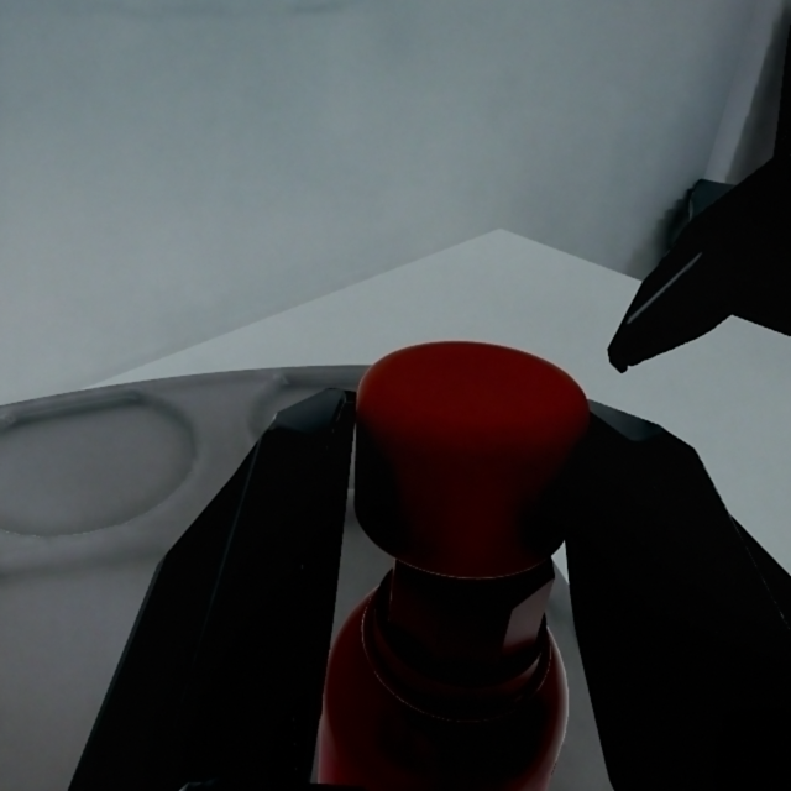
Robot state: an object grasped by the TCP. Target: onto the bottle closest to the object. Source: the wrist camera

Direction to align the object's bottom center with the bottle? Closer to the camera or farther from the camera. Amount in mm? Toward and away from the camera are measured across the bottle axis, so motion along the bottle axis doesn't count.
2 mm farther
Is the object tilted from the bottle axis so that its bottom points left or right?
right
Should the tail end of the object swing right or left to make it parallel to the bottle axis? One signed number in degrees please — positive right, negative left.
3.3
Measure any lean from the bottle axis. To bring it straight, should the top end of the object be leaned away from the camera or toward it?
Lean it 6.3 degrees toward the camera.
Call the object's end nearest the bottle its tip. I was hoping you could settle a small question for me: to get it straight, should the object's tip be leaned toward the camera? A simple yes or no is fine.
No
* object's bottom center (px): [460, 507]
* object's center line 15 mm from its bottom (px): [470, 415]
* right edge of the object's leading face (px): [568, 524]
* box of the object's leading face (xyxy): [354, 451, 567, 580]
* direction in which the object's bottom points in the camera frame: [-0.05, 0.89, 0.46]
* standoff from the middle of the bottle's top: 9 mm
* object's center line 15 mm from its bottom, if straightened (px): [475, 423]
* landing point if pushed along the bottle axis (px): [452, 549]
